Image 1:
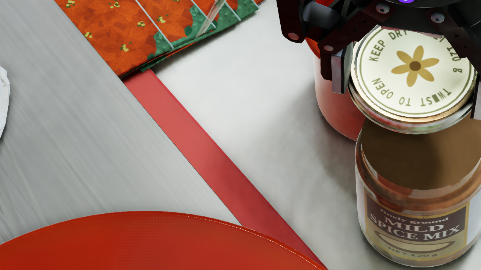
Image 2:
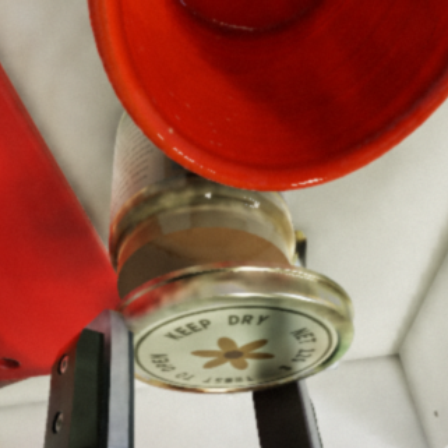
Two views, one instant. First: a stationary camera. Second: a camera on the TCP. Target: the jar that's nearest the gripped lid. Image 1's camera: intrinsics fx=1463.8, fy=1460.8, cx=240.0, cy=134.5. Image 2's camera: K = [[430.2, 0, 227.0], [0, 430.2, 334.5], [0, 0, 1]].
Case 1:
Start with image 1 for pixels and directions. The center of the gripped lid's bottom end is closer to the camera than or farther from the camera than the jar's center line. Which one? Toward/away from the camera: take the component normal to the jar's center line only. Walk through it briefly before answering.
Image 1: leading end at [414, 73], jar at [422, 136]
Image 2: leading end at [231, 330], jar at [206, 289]
Let g be the gap along the axis, d the offset away from image 1's camera, and s the offset to the right in image 1
s ≈ -4.9 mm
In image 1 it looks 33.5 mm out along the axis: 0.54 g + 0.84 d = 33.5
In image 2 it looks 13.2 mm out along the axis: 0.8 g - 0.5 d + 0.33 s = 13.2
Solving: g = 31.0 mm, d = 20.0 mm
So: farther

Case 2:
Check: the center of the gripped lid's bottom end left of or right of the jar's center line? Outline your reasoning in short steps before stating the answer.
Leading end at [414, 73], jar at [422, 136]
Gap along the axis ≈ 31.0 mm
Pushed straight on, it lands at [414, 105]
Its miss has a component of 9.1 px left
Scale that way ≈ 1.84 px/mm
Offset = 9.1 / 1.84 = 4.9 mm
So: left

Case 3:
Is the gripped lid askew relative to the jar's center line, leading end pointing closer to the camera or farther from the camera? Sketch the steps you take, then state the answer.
If it were straight, the gripped lid would be seen about 35° from end-on
It's seen about 31° from end-on
Its back end leans 35 - 31 = 4° closer to the camera, so its leading end points farther from the camera
So: farther
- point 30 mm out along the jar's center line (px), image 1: [423, 106]
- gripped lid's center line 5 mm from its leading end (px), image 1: [415, 69]
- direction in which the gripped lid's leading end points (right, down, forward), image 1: [0.07, 0.47, 0.88]
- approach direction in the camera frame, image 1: [0.09, 0.54, 0.84]
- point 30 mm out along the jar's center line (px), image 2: [211, 358]
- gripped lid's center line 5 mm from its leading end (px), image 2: [232, 345]
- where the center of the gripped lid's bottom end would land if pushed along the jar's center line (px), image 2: [223, 254]

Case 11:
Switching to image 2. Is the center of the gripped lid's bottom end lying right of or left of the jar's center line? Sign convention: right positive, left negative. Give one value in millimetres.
7.4

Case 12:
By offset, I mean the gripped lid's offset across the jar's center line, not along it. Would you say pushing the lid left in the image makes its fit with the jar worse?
No

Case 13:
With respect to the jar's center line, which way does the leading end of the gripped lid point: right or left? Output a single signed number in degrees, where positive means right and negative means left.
1
